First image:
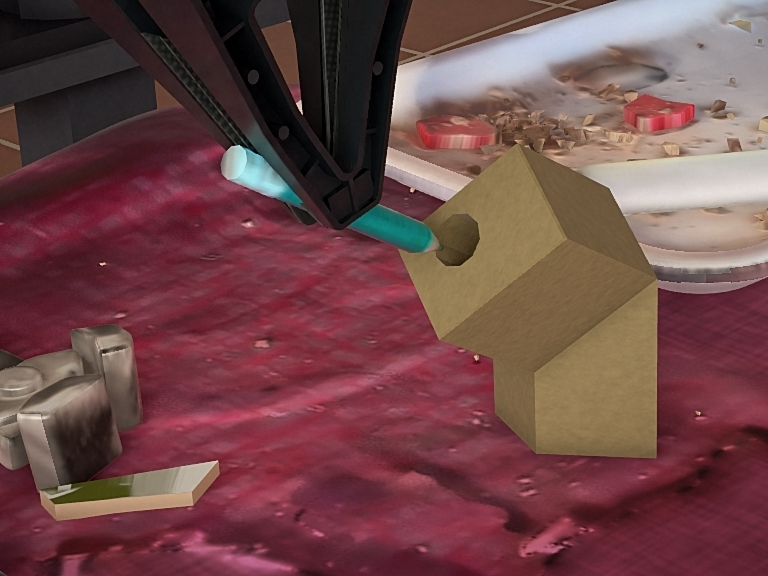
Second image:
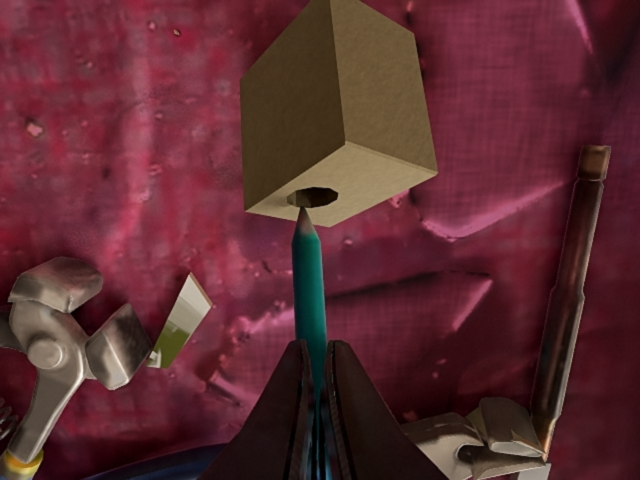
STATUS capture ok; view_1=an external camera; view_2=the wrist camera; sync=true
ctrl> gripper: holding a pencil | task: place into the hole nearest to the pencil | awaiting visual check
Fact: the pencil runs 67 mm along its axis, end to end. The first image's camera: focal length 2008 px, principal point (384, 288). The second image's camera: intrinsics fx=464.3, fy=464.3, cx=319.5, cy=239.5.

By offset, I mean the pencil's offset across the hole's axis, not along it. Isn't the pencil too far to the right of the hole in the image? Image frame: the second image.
No
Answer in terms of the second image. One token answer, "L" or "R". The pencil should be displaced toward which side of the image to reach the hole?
R
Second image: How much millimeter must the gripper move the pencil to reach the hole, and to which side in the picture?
2.4 mm to the right
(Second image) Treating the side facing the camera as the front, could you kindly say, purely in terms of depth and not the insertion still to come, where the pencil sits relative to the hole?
Behind it
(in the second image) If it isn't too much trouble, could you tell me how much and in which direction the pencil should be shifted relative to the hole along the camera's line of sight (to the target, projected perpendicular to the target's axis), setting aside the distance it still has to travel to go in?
2.9 mm toward the camera
